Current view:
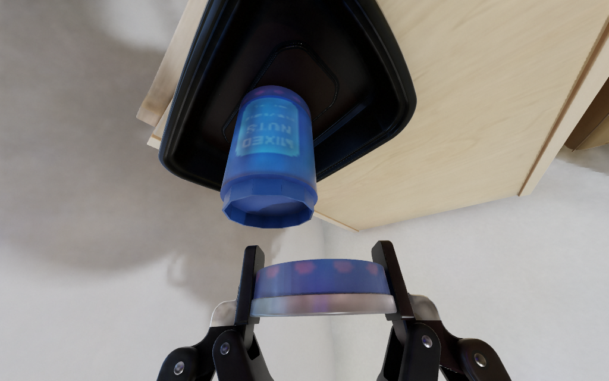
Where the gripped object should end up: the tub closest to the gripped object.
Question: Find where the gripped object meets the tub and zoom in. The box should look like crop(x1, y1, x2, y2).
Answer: crop(190, 60, 480, 350)
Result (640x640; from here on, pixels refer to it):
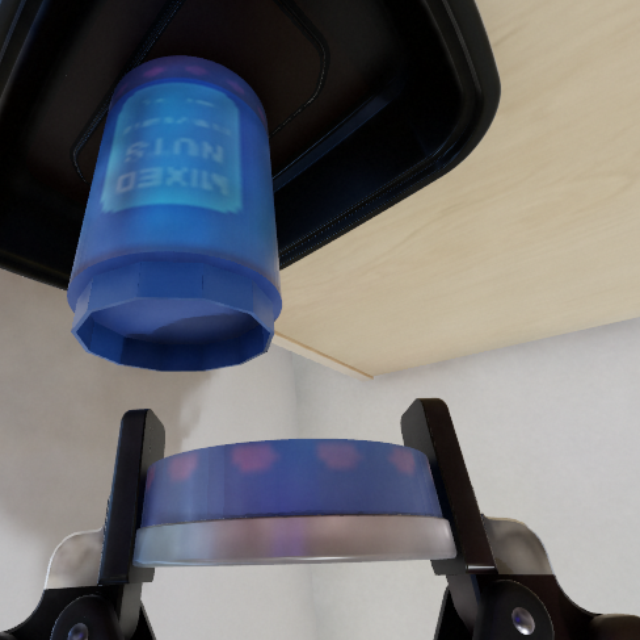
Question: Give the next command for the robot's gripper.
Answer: Swing the gripped object's back end 5° away from the camera, pivoting on its leading end. Shift the gripped object 32.5 mm left and 9.7 mm away from the camera. Then guide it straight on.
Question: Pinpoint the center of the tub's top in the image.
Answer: [177, 343]
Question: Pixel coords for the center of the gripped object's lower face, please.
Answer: [285, 472]
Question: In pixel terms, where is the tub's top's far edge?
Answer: [186, 372]
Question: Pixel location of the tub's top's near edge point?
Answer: [164, 298]
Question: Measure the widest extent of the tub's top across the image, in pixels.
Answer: 200 px
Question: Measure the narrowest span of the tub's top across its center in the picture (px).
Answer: 73 px
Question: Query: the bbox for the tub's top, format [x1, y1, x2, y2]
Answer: [72, 298, 272, 372]
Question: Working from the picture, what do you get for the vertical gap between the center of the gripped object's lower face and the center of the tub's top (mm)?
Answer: 41.5 mm
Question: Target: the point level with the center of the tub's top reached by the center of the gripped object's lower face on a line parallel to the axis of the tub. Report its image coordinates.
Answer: [275, 331]
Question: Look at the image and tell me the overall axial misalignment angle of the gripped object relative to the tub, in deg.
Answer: 6°
